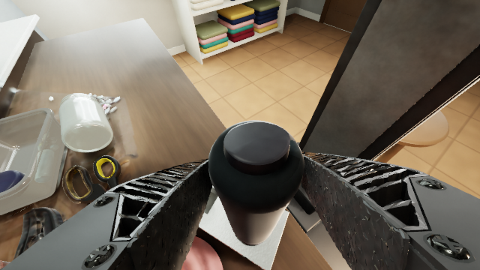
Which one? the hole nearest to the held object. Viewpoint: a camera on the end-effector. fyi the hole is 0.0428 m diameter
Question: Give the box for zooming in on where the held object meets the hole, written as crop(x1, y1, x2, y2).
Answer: crop(180, 90, 360, 270)
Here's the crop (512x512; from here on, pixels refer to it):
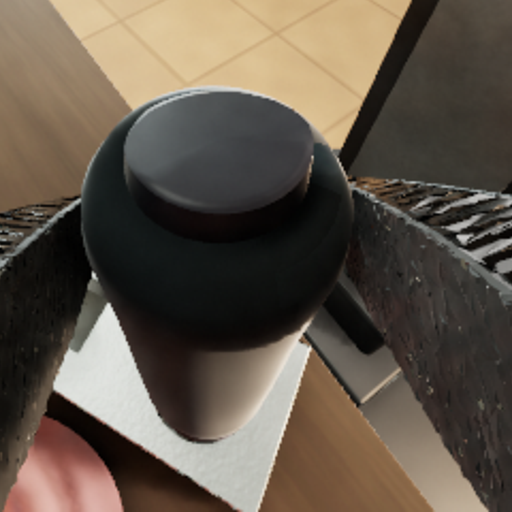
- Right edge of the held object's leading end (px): [256, 382]
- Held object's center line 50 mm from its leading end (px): [207, 331]
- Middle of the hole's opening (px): [202, 381]

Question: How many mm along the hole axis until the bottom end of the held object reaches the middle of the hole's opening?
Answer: Can't tell exactly when looking along the axis: about 13 to 36 mm. A side view would help.

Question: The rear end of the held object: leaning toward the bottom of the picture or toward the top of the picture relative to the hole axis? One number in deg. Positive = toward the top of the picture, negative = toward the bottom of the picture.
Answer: 7
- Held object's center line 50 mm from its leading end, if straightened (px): [209, 353]
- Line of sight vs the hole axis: 9°
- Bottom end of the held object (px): [204, 382]
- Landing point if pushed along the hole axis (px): [202, 392]

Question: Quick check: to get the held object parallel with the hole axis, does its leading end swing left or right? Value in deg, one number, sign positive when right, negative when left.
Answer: -1
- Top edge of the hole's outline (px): [200, 325]
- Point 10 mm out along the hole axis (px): [202, 376]
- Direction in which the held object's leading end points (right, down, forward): [0.04, 0.69, 0.73]

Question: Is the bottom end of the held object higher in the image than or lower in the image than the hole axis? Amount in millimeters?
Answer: Lower, 4.0 mm

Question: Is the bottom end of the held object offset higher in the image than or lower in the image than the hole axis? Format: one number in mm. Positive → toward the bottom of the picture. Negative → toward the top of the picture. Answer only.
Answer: 4.0
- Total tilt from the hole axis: 7°
